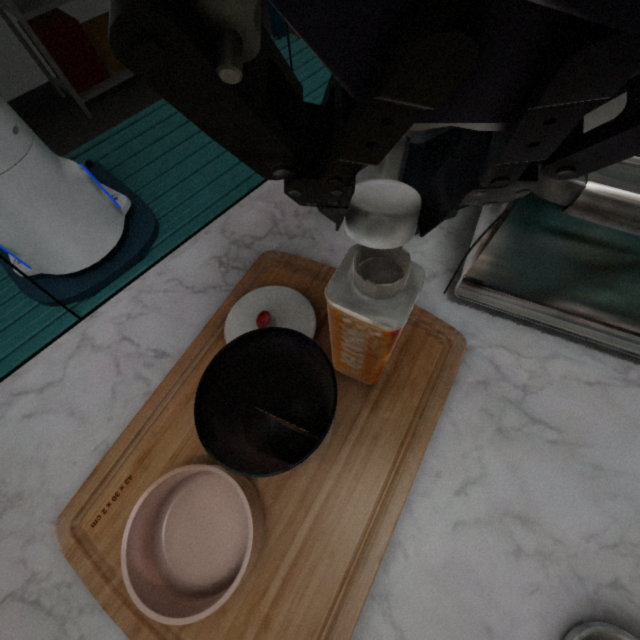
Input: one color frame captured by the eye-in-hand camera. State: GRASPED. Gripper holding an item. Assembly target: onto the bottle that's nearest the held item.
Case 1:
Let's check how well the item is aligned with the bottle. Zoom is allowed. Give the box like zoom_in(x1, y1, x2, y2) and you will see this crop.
zoom_in(310, 180, 450, 320)
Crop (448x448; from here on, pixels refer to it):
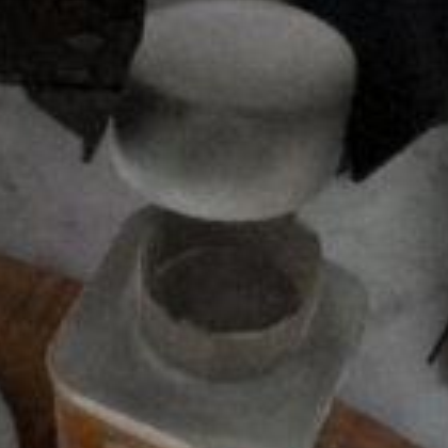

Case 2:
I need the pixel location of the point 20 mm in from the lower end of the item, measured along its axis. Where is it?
(238, 54)

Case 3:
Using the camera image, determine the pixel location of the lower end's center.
(221, 154)

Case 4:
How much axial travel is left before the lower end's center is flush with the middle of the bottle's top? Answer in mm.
18.2 mm

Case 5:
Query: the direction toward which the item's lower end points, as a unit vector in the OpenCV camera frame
[0.00, 0.64, 0.77]

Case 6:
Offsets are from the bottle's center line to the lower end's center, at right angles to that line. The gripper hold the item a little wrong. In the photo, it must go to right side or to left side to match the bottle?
Right side

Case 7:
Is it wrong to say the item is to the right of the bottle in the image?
Yes

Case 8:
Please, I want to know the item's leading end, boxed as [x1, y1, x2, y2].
[109, 93, 335, 225]

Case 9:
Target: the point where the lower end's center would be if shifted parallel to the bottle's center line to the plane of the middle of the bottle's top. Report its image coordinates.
(211, 216)

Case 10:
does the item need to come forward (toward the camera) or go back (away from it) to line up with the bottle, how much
forward, 10.3 mm

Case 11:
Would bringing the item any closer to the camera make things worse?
No

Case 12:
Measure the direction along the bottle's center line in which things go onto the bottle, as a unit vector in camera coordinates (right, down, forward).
[0.06, 0.43, 0.90]

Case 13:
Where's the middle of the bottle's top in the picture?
(231, 261)

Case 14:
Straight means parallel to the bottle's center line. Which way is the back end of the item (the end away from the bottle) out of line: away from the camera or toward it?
Away from the camera

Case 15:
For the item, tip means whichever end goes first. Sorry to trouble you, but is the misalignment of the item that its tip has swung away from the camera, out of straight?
No
